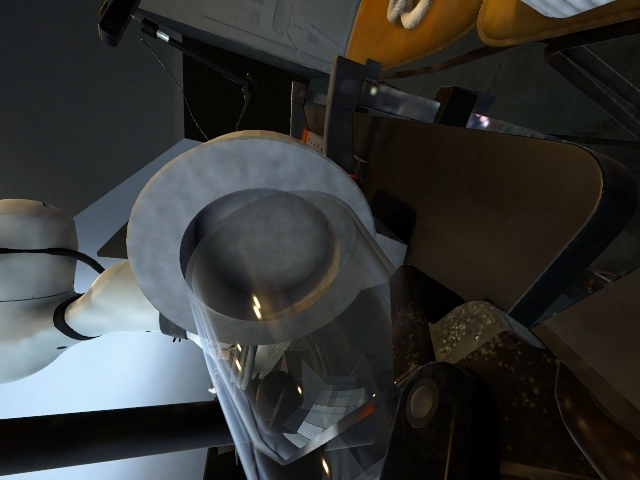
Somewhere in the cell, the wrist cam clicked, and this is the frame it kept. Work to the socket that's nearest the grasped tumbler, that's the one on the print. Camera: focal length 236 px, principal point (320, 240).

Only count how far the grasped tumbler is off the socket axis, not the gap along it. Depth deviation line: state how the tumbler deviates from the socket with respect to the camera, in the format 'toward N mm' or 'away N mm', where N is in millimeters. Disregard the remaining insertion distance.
toward 8.2 mm
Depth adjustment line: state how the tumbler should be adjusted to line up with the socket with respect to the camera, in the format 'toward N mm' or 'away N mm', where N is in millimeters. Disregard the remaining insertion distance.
away 8.2 mm
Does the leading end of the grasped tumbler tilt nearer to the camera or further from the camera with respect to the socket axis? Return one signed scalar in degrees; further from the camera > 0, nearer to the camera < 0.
-17
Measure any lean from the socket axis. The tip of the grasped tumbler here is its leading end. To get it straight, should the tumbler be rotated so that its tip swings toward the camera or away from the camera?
Away from the camera
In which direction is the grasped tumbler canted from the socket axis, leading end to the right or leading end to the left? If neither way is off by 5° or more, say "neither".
Left
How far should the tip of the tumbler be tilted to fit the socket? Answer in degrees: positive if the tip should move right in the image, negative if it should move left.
+16°
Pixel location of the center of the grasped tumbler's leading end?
(285, 267)
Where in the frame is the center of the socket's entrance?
(265, 264)
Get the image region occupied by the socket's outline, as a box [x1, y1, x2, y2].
[179, 188, 339, 321]
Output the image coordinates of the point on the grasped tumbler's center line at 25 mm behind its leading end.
(308, 314)
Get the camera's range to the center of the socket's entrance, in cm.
12.4 cm
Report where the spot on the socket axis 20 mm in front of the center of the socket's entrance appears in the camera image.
(265, 289)
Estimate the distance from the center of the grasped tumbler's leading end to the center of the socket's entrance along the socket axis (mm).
16.4
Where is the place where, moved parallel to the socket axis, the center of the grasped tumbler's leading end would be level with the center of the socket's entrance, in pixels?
(282, 249)
